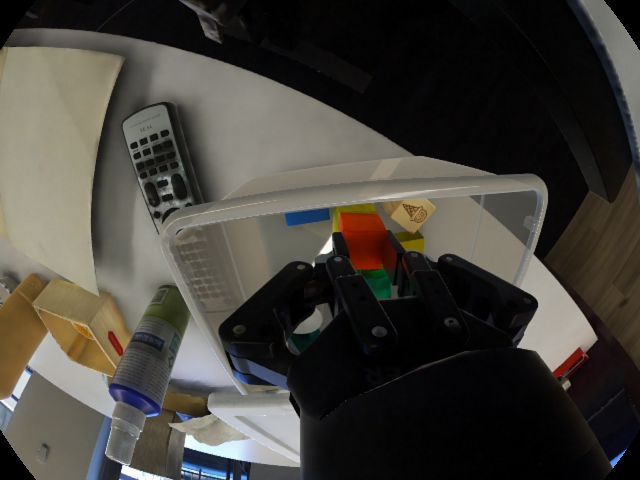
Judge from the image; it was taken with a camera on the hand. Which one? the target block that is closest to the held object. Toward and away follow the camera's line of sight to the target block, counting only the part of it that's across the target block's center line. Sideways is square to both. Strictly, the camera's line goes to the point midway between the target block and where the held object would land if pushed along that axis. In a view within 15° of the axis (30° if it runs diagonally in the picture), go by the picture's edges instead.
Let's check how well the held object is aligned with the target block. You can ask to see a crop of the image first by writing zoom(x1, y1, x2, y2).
zoom(300, 190, 400, 290)
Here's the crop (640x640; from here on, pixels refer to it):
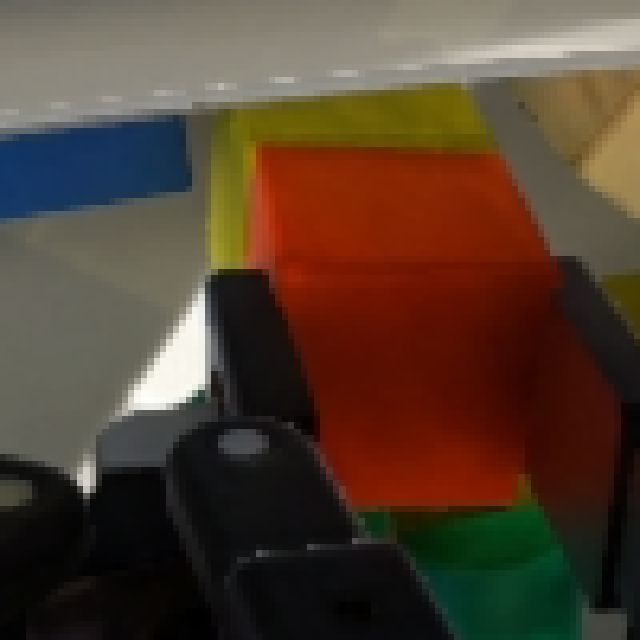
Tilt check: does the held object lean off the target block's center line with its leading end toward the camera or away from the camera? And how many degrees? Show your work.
If it were straight, the held object would be seen about 31° from end-on
It's seen about 31° from end-on
Its tail end leans 31 - 31 = 0°
Answer: 0°
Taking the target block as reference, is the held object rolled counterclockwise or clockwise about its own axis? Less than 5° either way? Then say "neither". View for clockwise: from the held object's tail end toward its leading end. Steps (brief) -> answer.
Across its leading end, its midline runs from (243, 259) to (485, 262)
Matched to the target block, that would run from (243, 263) to (485, 258)
So it's rolled about 2° clockwise
Answer: neither
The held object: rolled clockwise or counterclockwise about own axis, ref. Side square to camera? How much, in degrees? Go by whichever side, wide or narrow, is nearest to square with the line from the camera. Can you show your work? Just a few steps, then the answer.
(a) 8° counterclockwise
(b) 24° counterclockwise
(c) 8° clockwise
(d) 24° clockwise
Across its leading end, its midline runs from (243, 259) to (485, 262)
Square to the camera, that would run from (250, 304) to (482, 217)
So it's rolled about 24° clockwise
Answer: d
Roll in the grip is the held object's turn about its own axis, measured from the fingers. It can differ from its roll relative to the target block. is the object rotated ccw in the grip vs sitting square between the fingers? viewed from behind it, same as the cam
no
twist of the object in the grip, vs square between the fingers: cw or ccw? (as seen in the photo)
cw
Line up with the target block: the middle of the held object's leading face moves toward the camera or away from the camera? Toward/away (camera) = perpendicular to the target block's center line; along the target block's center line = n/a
Away
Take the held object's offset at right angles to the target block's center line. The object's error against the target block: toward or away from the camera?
Toward
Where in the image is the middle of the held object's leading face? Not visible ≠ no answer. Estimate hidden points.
(366, 260)
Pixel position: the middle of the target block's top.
(367, 258)
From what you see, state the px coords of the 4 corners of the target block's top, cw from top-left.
(244, 146), (504, 142), (477, 359), (234, 369)
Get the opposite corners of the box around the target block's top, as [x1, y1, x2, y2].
[234, 142, 504, 369]
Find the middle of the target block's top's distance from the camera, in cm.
19.6 cm
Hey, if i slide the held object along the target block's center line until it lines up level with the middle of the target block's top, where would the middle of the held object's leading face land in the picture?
(359, 244)
